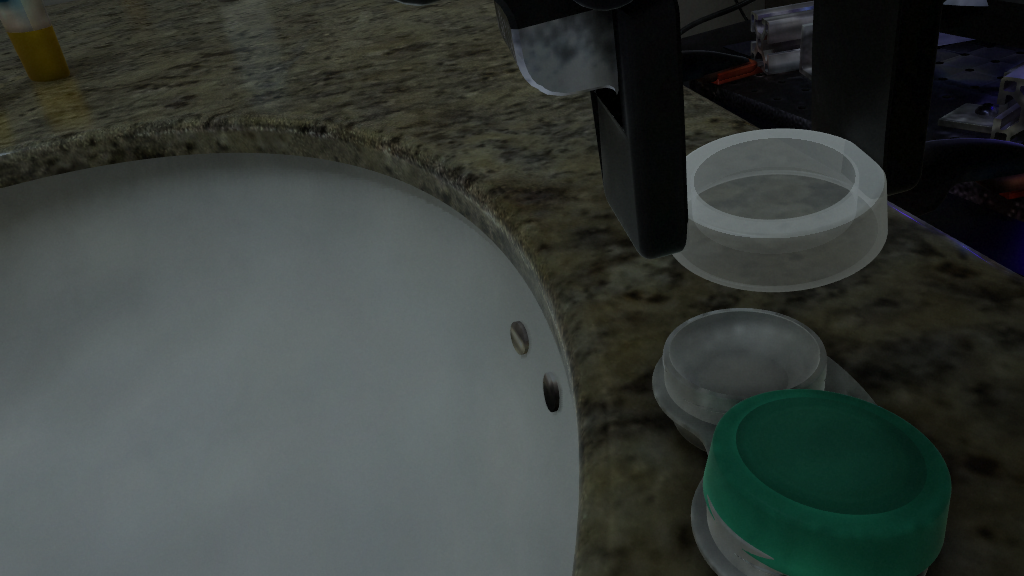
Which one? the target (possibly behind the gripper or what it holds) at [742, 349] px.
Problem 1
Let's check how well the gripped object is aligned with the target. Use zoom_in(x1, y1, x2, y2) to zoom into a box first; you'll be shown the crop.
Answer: zoom_in(560, 20, 1010, 470)
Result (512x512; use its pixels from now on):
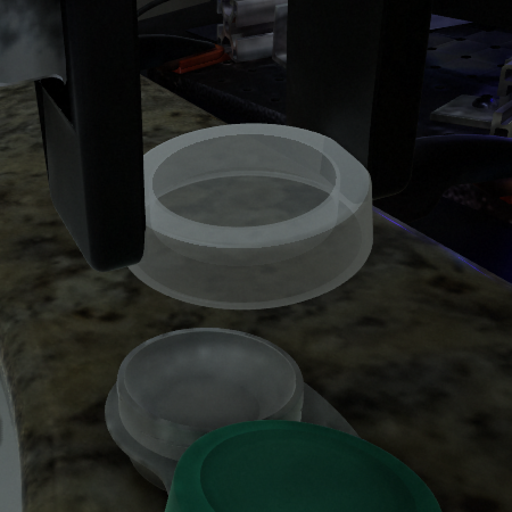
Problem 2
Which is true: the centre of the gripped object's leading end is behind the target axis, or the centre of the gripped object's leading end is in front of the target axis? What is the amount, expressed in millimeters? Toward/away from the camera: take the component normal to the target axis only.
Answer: 3.4 mm in front
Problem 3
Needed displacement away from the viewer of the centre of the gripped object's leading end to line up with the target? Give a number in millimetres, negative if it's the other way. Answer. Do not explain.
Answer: 3.4
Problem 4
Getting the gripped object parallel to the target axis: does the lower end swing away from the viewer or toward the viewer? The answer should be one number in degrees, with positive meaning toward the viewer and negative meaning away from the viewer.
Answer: 7
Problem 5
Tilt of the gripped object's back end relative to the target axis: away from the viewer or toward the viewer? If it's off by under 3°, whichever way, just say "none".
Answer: toward
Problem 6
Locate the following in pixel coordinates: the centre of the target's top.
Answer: [207, 375]
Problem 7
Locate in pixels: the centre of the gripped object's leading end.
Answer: [240, 235]
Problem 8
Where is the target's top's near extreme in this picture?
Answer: [205, 432]
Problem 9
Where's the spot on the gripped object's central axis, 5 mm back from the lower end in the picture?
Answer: [241, 203]
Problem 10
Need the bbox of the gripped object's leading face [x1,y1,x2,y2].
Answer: [119, 172, 372, 311]
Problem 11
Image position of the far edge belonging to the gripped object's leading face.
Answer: [240, 172]
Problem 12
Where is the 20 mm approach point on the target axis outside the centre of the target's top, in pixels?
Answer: [208, 259]
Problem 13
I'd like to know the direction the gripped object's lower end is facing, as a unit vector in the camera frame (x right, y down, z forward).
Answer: [0.19, 0.78, 0.60]
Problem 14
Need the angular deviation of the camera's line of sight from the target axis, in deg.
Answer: 54
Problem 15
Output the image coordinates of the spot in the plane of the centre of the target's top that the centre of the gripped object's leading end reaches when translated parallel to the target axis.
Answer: [237, 390]
